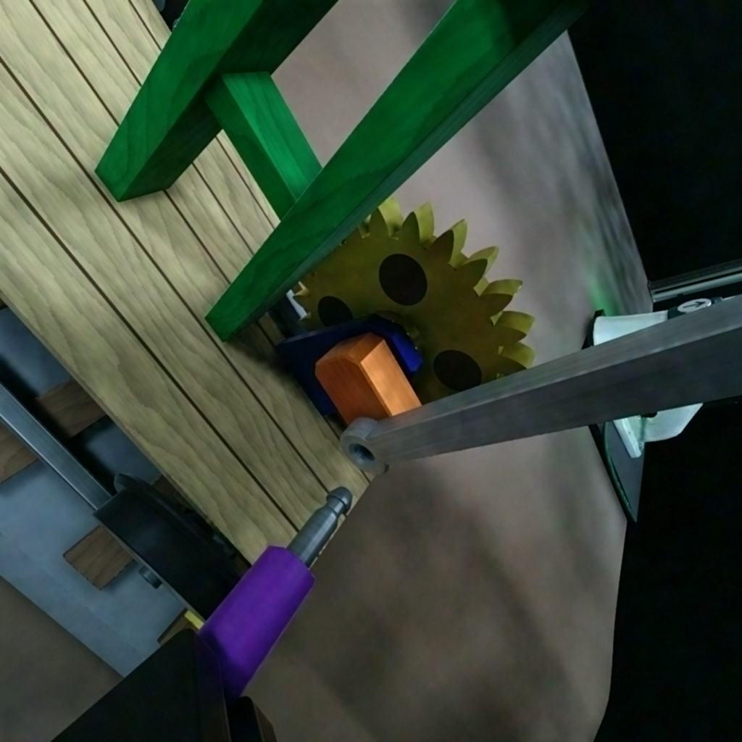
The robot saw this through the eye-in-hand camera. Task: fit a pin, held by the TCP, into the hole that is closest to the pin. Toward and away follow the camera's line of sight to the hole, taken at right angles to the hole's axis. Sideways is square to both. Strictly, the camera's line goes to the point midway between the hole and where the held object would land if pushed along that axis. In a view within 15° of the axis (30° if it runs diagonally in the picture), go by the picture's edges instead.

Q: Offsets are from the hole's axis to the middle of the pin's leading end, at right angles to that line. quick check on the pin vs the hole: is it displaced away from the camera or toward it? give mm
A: toward the camera, 1.1 mm
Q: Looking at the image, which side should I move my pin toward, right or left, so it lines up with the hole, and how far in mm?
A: Left, 2.3 mm
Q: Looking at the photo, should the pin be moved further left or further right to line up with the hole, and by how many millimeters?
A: Further left, 2.3 mm
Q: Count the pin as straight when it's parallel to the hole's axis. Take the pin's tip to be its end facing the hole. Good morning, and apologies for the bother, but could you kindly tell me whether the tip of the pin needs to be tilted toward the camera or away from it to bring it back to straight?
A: Toward
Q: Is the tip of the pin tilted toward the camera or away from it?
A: away
